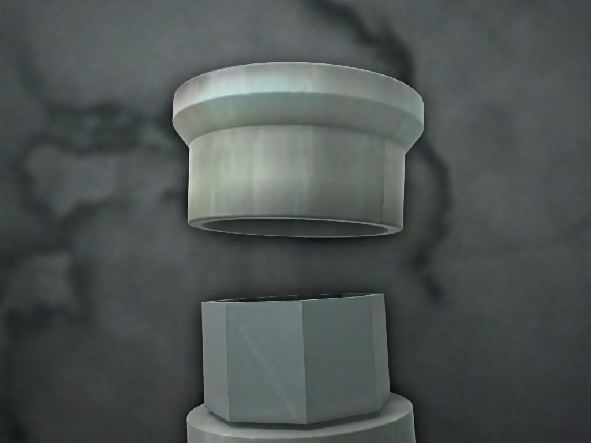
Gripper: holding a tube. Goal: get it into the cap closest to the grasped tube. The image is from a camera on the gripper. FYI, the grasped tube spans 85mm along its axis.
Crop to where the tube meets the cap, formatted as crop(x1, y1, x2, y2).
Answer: crop(160, 103, 500, 443)
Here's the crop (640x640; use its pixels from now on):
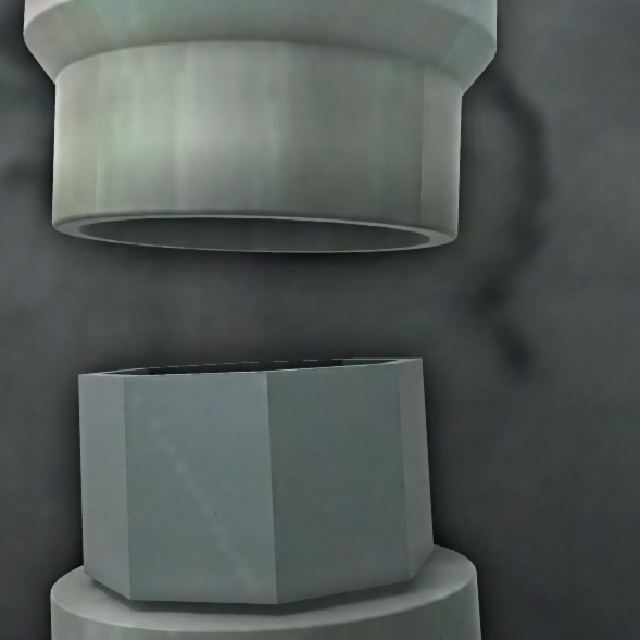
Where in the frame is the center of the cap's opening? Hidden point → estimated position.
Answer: (254, 237)
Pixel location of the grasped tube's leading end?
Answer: (252, 365)
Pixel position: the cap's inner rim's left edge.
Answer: (78, 232)
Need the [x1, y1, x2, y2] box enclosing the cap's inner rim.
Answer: [79, 217, 431, 251]
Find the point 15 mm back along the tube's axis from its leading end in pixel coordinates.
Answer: (263, 586)
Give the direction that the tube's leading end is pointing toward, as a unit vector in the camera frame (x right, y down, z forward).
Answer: [-0.05, -0.99, 0.11]
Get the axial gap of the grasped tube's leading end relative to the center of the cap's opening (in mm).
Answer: 9.1 mm
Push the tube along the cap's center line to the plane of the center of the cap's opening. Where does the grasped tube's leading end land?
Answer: (255, 235)
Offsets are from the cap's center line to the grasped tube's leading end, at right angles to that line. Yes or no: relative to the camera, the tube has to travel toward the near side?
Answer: No
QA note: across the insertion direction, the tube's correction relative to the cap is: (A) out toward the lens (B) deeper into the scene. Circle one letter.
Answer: B
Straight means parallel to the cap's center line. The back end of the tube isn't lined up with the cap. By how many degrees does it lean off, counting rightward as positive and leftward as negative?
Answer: +5°
